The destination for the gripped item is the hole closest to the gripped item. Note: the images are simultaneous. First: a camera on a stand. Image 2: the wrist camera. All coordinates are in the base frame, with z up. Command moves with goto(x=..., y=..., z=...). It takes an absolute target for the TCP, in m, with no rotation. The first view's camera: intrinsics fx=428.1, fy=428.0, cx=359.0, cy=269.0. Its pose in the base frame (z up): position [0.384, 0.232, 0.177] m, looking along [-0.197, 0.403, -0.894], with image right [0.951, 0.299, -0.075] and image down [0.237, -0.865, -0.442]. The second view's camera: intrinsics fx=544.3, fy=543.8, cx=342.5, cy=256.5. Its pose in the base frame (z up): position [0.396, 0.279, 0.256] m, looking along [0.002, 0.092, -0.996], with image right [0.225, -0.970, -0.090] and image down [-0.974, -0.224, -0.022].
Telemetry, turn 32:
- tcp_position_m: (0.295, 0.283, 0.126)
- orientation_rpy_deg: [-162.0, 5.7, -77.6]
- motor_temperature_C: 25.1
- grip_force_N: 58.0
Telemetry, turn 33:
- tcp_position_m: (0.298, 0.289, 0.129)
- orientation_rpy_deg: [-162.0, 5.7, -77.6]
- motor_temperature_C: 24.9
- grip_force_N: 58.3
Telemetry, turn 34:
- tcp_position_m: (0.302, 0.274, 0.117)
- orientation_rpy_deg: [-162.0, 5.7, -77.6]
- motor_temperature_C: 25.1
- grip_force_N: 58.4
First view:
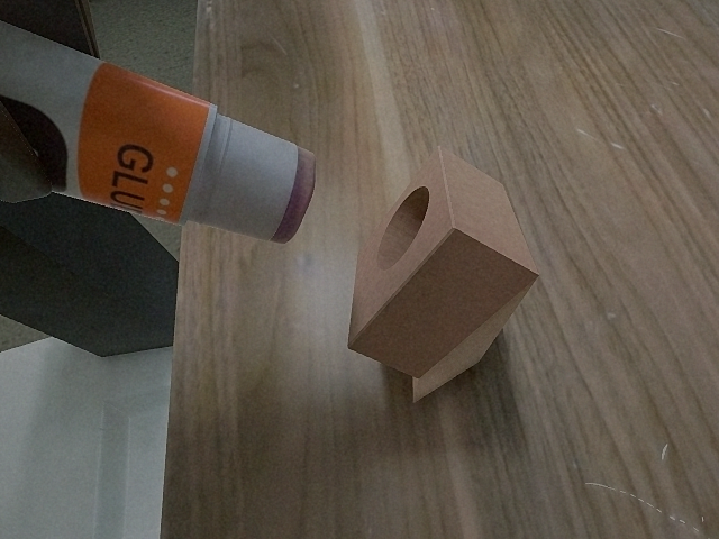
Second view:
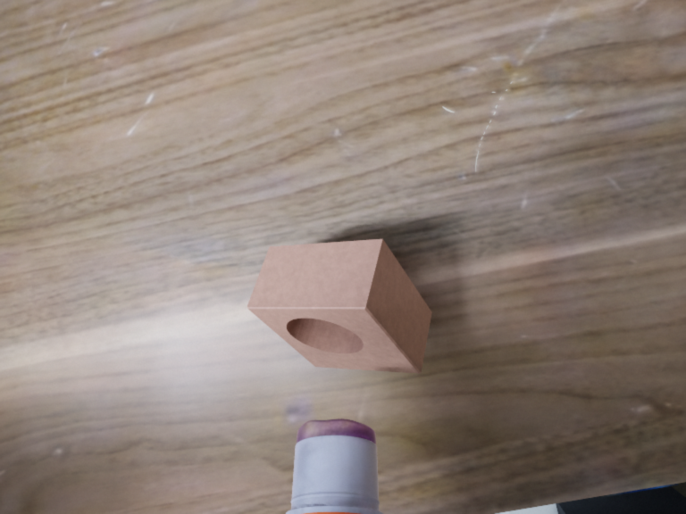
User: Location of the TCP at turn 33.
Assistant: (0.298, 0.289, 0.129)
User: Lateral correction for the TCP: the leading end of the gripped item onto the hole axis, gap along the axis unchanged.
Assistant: goto(x=0.298, y=0.286, z=0.110)
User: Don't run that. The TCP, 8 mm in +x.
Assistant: goto(x=0.310, y=0.274, z=0.117)
